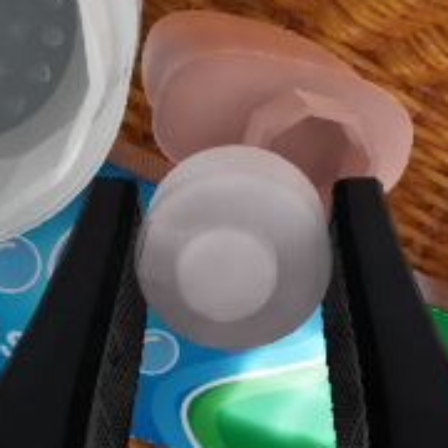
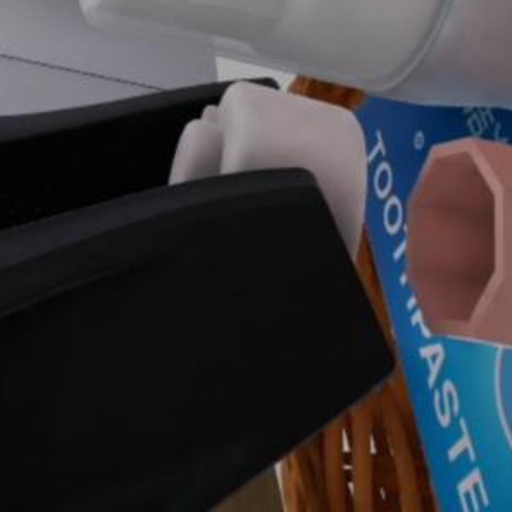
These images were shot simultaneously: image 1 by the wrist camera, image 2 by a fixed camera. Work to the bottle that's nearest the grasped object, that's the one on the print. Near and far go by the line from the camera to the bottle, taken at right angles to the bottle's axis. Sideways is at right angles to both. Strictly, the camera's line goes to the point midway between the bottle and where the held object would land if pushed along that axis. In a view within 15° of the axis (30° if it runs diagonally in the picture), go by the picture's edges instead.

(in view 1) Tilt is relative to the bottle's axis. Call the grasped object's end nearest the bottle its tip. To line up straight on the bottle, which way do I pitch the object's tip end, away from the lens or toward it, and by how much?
Toward the lens, 4°
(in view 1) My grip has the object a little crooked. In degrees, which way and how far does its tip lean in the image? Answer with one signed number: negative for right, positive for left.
-7°
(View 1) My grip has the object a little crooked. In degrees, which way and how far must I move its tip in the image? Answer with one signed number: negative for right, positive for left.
7°
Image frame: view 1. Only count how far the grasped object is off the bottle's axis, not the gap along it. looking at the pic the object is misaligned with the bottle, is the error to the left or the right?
to the left
